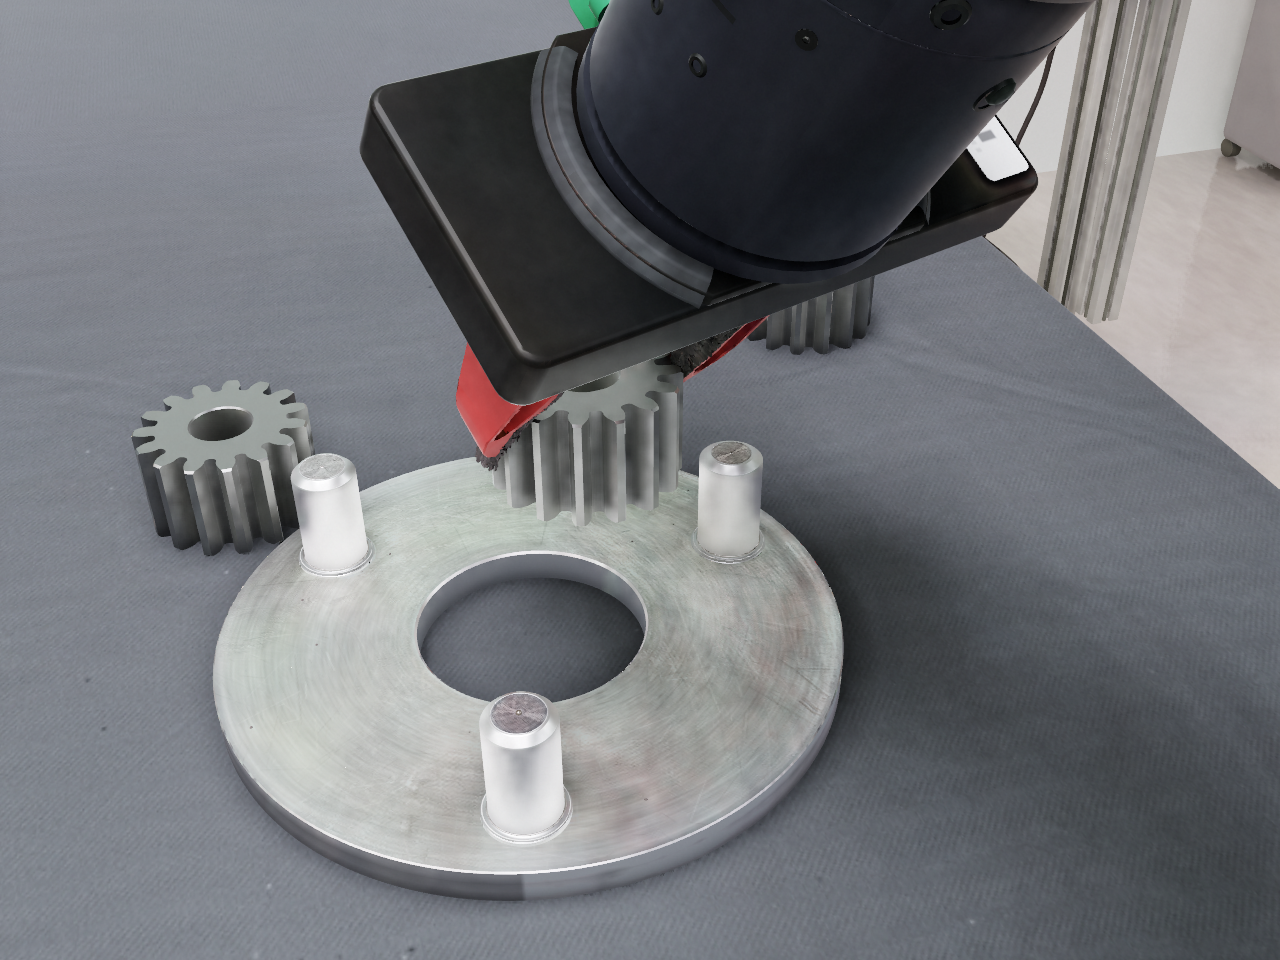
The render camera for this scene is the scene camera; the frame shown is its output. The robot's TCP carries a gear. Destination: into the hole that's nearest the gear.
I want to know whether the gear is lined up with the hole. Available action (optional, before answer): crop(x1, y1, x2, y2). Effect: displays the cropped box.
crop(260, 180, 900, 820)
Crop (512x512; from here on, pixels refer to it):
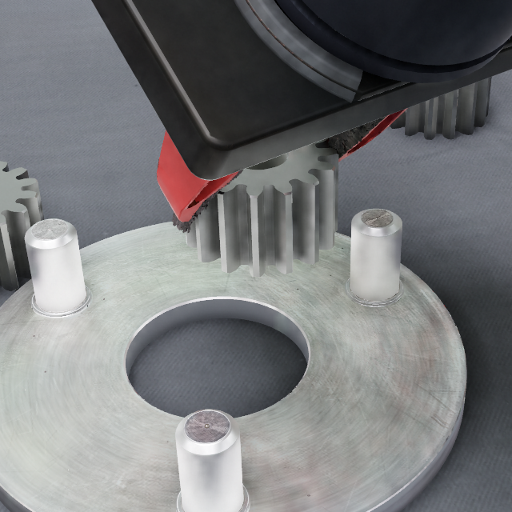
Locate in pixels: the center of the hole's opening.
x=217, y=354
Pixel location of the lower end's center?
x=261, y=233
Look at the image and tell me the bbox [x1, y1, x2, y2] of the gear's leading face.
[186, 193, 337, 278]
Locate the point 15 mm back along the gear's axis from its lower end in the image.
x=260, y=187
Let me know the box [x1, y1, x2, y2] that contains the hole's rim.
[126, 297, 307, 418]
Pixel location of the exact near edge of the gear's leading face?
x=265, y=278
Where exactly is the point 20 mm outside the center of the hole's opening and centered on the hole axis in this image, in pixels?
x=213, y=297
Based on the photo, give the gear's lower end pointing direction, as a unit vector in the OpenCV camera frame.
[0.00, 0.83, 0.56]
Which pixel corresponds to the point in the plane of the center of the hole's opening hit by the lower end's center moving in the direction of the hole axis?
x=264, y=305
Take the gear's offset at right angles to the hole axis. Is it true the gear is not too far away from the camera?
No
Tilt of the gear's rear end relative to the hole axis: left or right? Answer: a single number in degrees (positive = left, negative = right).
0
